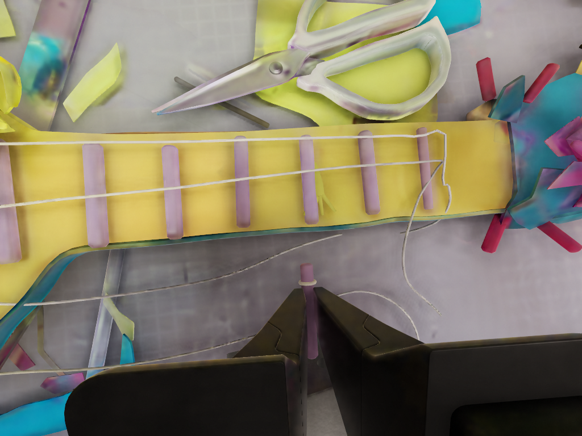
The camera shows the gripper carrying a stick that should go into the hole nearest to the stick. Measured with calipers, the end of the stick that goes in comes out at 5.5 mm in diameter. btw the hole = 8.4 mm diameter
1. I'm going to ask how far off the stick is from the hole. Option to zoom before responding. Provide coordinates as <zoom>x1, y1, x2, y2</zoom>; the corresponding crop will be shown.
<zoom>250, 270, 360, 380</zoom>
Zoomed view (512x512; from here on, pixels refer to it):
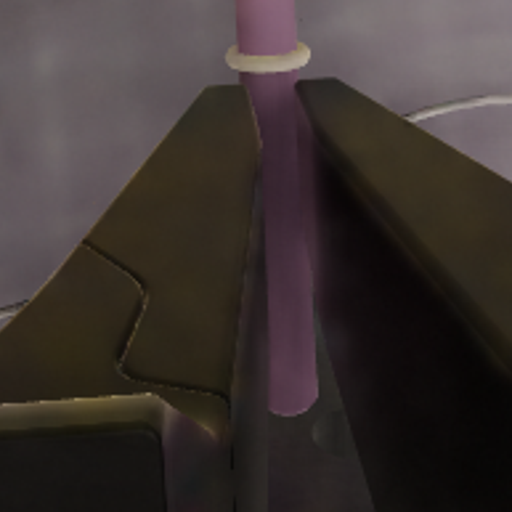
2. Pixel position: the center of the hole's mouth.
(357, 432)
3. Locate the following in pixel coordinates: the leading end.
(288, 403)
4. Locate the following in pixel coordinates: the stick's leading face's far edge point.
(288, 386)
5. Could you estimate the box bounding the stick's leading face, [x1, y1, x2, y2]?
[258, 386, 318, 420]
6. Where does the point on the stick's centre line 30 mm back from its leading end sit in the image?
(268, 76)
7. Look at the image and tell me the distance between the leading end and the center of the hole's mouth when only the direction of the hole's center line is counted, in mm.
4.1 mm
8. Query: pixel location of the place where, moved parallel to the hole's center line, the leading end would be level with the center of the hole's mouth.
(290, 448)
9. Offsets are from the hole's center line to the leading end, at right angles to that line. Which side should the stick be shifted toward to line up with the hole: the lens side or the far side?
the far side
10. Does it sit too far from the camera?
No.
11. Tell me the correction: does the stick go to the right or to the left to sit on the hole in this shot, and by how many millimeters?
To the right, 6.2 millimeters
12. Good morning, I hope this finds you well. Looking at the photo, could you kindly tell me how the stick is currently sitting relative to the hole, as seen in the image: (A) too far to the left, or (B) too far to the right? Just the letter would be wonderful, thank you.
A
